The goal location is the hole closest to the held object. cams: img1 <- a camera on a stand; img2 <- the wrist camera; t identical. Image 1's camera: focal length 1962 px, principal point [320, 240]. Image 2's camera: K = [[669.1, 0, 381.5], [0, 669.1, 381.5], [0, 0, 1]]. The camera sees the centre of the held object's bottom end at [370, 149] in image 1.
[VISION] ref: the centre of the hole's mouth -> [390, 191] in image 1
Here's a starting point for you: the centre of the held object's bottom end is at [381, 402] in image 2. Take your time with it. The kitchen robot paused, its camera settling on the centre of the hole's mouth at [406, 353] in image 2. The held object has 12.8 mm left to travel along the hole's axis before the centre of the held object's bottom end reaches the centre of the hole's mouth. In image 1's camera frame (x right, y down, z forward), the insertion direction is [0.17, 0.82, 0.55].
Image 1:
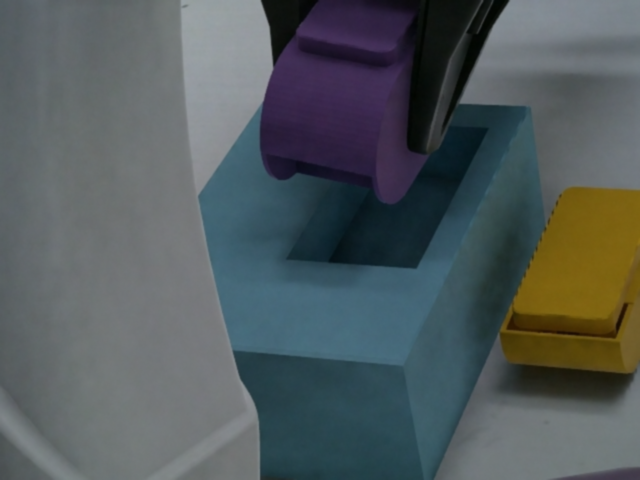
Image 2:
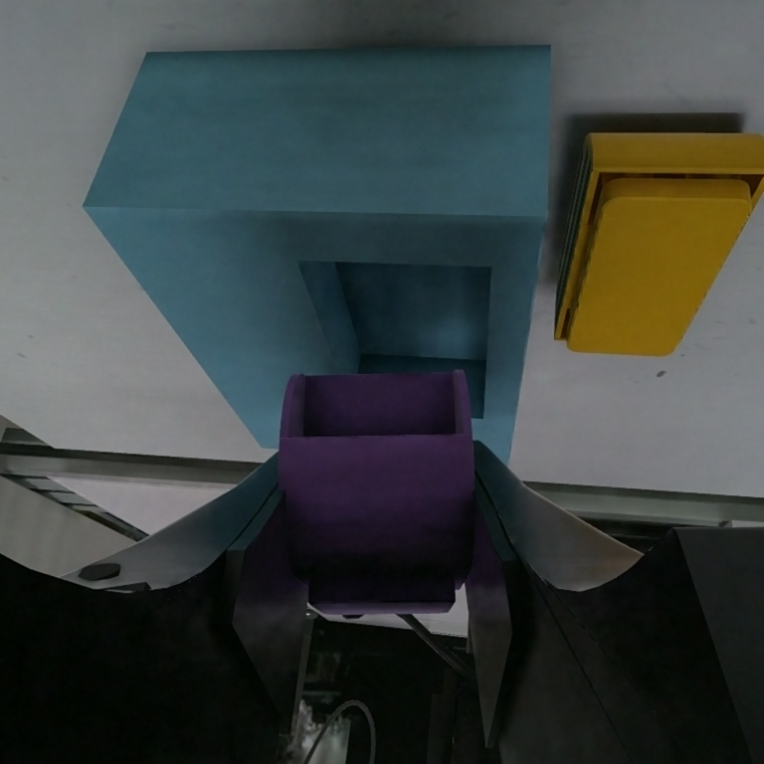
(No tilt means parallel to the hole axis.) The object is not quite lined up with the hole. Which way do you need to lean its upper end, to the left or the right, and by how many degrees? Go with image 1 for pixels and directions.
To the left, 5°

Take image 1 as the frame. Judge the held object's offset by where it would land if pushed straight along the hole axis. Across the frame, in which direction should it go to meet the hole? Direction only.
right

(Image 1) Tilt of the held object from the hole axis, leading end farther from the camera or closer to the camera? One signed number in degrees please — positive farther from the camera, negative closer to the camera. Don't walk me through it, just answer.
7

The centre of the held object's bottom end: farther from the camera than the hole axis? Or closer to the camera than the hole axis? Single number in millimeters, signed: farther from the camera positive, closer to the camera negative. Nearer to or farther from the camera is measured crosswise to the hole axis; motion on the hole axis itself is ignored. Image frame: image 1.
2.2

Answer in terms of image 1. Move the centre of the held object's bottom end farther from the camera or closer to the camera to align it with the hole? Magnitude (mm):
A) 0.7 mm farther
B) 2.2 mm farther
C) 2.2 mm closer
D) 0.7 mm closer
C

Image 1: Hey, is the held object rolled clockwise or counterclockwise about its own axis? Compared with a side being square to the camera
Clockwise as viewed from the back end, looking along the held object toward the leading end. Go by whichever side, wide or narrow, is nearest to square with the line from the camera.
clockwise

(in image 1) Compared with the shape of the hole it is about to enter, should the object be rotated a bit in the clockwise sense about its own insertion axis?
No
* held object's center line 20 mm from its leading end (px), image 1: [366, 88]
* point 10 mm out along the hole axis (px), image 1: [385, 160]
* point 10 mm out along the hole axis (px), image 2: [401, 393]
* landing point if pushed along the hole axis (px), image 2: [389, 351]
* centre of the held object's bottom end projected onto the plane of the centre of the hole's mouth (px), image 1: [377, 189]

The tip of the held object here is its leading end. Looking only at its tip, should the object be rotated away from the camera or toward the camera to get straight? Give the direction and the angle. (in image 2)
Away from the camera, 3°
